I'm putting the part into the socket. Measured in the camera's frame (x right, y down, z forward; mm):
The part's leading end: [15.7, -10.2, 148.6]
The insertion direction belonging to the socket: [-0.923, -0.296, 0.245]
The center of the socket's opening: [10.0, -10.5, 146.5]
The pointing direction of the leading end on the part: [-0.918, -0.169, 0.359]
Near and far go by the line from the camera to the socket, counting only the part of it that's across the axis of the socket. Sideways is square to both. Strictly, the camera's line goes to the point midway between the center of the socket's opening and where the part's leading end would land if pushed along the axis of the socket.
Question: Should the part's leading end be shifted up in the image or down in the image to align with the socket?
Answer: Down
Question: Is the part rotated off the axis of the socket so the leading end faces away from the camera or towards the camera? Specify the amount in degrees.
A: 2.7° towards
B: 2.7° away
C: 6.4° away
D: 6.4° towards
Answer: C
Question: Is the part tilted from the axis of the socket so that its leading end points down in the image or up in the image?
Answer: Down
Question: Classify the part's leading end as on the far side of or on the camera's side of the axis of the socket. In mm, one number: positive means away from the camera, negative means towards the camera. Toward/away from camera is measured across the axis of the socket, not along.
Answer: 3.5
